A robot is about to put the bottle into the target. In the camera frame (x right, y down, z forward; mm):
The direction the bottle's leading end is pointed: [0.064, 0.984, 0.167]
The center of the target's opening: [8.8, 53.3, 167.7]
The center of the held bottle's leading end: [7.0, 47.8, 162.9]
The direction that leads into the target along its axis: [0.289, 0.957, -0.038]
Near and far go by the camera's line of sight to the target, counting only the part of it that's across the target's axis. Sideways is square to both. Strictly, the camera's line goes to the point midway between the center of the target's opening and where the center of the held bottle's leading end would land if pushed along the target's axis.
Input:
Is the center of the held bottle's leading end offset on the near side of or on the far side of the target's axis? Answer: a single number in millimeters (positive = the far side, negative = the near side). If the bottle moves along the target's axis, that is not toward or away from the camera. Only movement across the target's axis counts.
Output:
-5.0
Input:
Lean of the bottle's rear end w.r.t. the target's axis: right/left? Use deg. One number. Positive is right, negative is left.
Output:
12.4
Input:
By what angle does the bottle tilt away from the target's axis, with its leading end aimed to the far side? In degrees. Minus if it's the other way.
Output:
12.6
